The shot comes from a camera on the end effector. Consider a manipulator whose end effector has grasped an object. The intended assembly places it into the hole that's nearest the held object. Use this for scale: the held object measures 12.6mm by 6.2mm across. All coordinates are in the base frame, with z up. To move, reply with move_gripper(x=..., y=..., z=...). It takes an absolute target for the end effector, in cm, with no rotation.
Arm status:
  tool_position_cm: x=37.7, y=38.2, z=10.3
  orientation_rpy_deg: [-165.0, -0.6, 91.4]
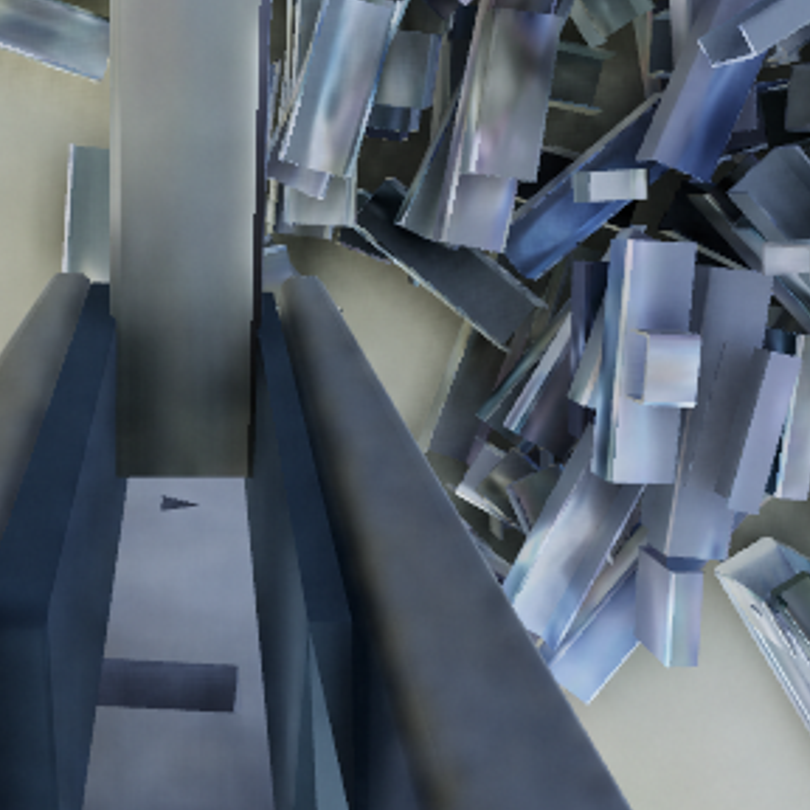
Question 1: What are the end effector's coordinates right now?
x=37.7, y=38.2, z=10.3
